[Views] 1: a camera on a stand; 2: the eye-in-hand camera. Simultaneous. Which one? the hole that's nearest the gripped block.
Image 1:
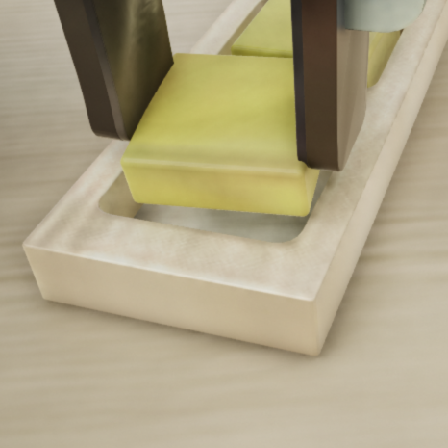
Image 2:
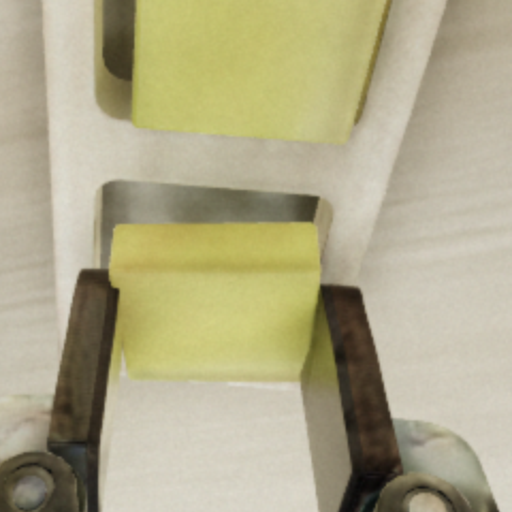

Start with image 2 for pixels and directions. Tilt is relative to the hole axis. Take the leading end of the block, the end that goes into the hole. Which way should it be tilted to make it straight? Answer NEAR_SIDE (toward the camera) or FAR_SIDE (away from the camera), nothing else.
FAR_SIDE

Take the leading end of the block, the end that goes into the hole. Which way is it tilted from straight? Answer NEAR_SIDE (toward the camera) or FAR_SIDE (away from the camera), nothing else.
NEAR_SIDE

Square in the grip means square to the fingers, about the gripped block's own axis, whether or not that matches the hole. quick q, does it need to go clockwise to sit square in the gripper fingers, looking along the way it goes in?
yes

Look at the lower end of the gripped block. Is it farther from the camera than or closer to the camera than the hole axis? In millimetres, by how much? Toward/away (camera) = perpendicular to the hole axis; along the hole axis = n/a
closer, 0.5 mm

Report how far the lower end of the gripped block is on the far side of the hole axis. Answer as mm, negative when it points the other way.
-0.5

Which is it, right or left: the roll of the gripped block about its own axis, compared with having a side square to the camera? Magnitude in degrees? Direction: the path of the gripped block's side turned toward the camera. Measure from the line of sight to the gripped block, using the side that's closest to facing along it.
left, 1°

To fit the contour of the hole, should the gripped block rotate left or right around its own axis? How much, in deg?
right, 7°

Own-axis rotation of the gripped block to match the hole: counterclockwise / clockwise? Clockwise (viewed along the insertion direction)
clockwise
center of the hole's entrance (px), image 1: (231, 162)
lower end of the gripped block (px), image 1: (241, 151)
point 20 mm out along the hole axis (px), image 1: (217, 70)
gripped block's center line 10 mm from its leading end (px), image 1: (232, 110)
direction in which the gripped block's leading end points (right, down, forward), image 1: [0.07, 0.67, 0.74]
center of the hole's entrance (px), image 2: (203, 274)
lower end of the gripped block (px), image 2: (215, 282)
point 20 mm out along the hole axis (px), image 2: (201, 361)
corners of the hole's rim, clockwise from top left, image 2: (93, 178), (338, 197), (295, 355), (93, 337)
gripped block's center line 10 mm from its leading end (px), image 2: (214, 328)
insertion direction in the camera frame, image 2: [0.07, -0.68, 0.73]
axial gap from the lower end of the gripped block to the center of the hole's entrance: 2.4 mm
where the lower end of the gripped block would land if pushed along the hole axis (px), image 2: (215, 273)
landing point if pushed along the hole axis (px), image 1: (242, 161)

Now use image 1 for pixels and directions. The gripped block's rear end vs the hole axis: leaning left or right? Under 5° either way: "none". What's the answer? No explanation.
none

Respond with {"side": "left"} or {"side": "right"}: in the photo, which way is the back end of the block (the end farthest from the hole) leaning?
{"side": "left"}

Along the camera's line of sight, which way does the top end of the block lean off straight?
Toward the camera
